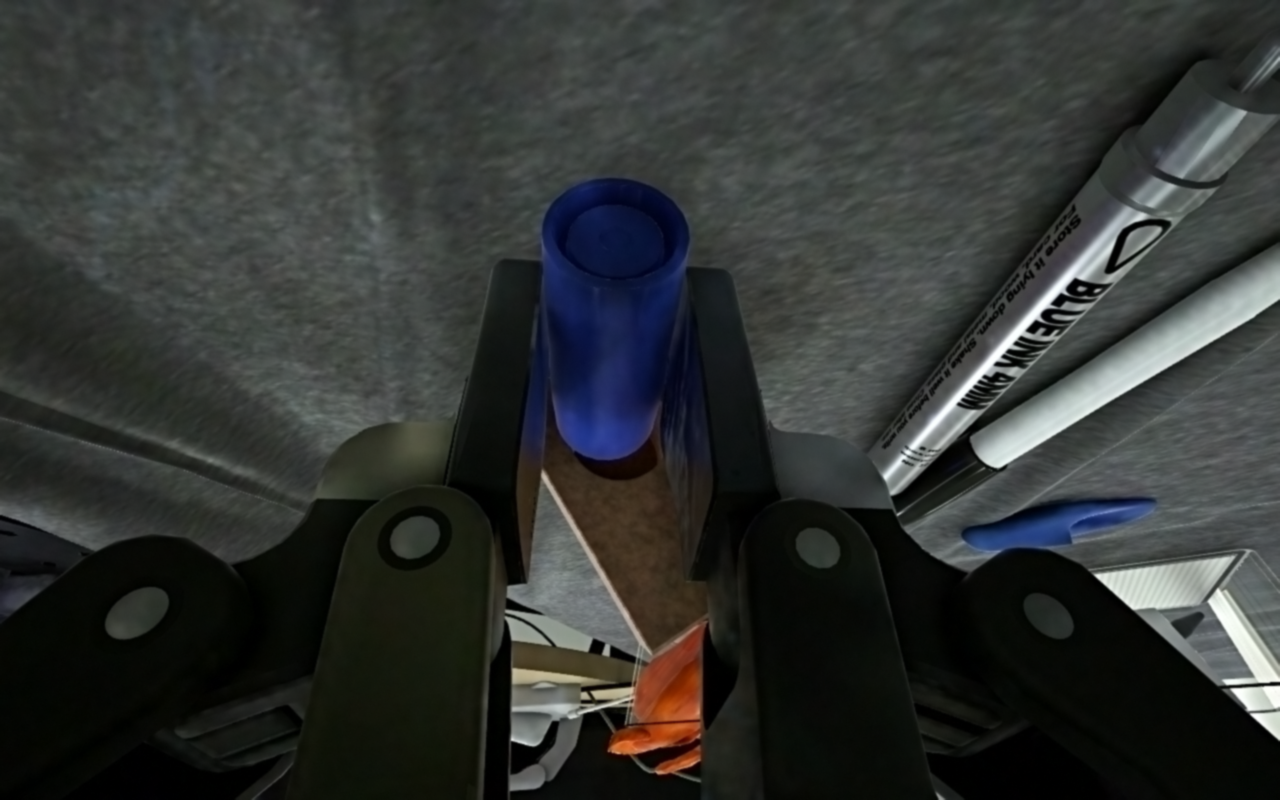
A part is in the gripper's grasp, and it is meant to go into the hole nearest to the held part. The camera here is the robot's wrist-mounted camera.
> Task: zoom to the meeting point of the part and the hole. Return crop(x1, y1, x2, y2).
crop(410, 160, 760, 510)
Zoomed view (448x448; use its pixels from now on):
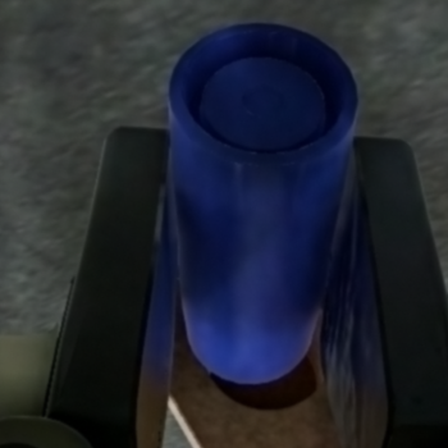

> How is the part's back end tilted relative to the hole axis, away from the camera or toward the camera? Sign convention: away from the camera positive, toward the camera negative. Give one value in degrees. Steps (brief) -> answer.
If it were straight, the part would be seen about 16° from end-on
It's seen about 26° from end-on
Its back end leans 26 - 16 = 10° away from the camera, so its leading end points toward the camera
Answer: 10
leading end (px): (249,327)
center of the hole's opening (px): (268,344)
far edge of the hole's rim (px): (274,282)
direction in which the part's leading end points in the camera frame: [-0.08, 0.47, 0.88]
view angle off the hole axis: 15°
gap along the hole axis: 8.3 mm
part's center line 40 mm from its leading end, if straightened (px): (256,200)
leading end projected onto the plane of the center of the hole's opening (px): (249,344)
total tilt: 10°
